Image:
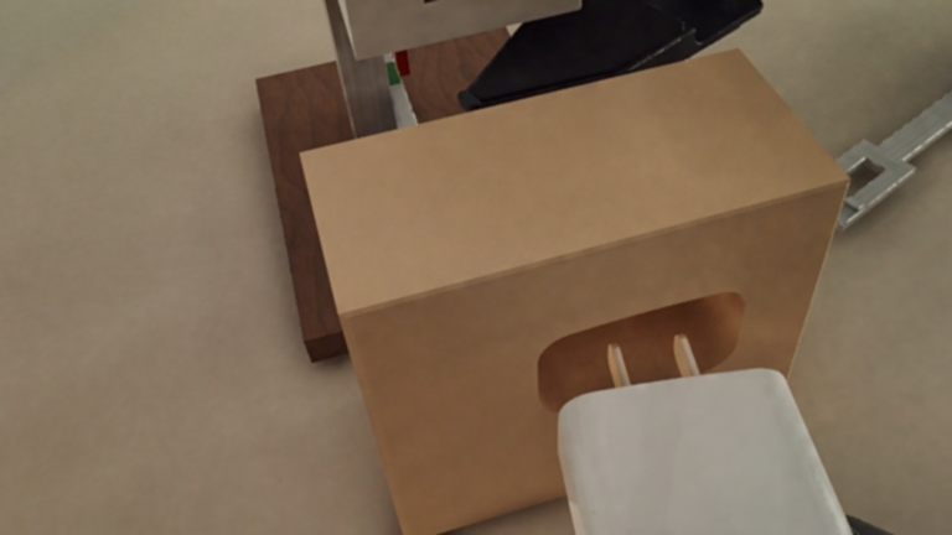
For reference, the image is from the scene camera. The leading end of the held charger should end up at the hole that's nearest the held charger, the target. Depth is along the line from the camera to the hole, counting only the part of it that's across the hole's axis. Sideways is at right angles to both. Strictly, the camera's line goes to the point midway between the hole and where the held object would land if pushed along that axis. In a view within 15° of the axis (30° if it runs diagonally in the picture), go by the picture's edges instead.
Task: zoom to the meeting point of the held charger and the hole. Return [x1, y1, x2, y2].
[410, 80, 840, 510]
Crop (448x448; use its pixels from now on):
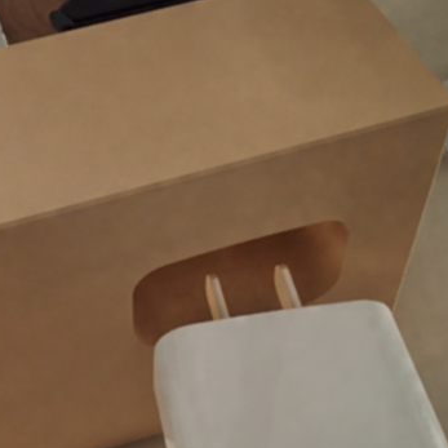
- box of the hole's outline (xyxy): [131, 211, 354, 354]
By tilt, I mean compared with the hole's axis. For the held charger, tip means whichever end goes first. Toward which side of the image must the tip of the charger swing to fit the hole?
Left
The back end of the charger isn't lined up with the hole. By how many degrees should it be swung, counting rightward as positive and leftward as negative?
+8.2°
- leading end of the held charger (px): (244, 274)
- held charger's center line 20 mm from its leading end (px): (274, 368)
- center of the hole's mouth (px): (240, 285)
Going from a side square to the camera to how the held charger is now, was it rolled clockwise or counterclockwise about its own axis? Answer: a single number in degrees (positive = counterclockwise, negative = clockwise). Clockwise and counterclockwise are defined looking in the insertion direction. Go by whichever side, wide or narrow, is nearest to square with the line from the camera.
-14.8
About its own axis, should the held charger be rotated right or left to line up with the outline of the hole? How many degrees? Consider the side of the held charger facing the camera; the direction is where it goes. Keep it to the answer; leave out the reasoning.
0.7° left
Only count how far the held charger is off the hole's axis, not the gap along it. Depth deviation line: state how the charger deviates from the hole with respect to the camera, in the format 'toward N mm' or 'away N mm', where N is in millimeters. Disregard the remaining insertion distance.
toward 7.1 mm
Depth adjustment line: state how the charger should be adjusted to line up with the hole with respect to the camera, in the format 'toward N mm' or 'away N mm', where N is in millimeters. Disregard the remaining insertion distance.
away 7.1 mm
